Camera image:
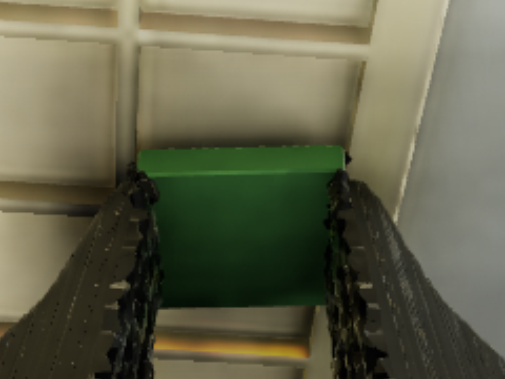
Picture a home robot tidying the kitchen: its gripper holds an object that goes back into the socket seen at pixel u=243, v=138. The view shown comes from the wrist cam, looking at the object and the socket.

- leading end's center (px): [243, 217]
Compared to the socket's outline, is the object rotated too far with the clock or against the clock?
against
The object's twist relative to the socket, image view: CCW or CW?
CCW
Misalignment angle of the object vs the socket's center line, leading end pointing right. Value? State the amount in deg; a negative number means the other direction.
-1
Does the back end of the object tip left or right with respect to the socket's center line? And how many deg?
right, 1 degree
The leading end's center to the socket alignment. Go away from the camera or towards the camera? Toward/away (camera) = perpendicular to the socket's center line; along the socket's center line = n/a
towards
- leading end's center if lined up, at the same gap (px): [243, 145]
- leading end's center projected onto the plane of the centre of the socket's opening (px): [243, 210]
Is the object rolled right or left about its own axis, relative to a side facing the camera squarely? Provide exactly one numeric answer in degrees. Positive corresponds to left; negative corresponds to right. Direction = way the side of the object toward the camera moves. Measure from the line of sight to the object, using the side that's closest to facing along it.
2
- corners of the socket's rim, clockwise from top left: [136, 43], [367, 60], [337, 221], [132, 207]
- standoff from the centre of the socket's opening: 1 mm
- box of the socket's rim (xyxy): [132, 43, 367, 221]
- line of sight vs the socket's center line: 42 degrees
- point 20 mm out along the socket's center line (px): [239, 253]
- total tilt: 1 degree
